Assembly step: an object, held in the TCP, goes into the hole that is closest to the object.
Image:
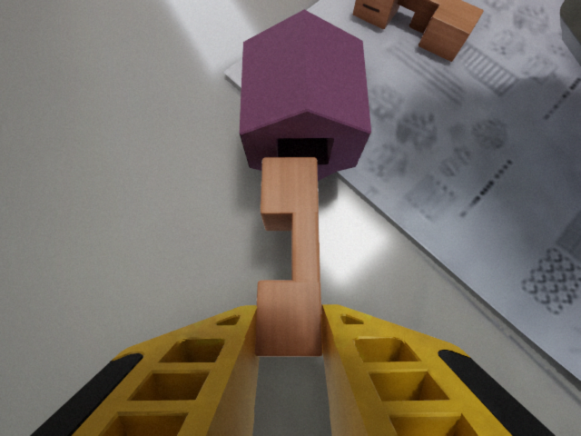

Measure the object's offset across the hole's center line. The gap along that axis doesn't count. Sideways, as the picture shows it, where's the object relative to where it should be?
Too far left
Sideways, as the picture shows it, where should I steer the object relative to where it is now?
Further right
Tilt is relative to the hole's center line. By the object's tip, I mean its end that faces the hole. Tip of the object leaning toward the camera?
No
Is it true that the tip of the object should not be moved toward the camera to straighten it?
No
